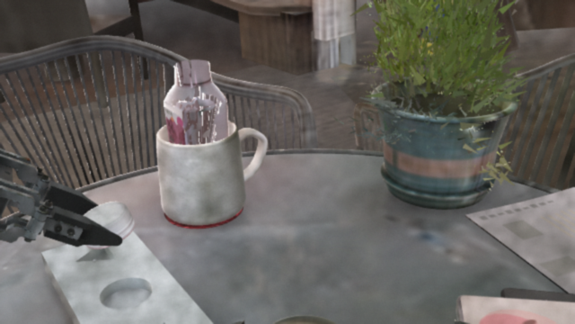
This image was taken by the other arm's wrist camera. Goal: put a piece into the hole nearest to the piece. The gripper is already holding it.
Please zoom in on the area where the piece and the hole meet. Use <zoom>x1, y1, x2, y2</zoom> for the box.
<zoom>60, 164, 220, 324</zoom>
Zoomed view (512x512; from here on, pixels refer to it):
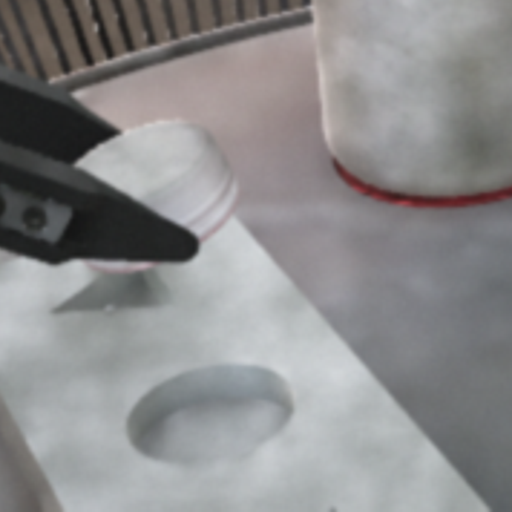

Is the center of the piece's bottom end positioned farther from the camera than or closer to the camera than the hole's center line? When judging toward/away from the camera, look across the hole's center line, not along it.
Farther

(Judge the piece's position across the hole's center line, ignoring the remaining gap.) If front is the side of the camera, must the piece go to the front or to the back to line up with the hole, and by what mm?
To the front, 12.1 mm.

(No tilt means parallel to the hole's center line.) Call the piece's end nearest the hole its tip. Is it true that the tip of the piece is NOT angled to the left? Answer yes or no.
yes

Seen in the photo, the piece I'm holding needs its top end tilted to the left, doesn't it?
No
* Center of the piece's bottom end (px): (161, 221)
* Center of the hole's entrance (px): (211, 412)
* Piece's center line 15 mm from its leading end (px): (138, 174)
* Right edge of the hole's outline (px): (294, 393)
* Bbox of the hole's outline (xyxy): [126, 364, 295, 464]
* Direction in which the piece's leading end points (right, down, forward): [0.25, 0.85, 0.46]
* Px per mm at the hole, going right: 4.0
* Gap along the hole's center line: 52.5 mm
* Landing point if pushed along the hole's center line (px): (190, 390)
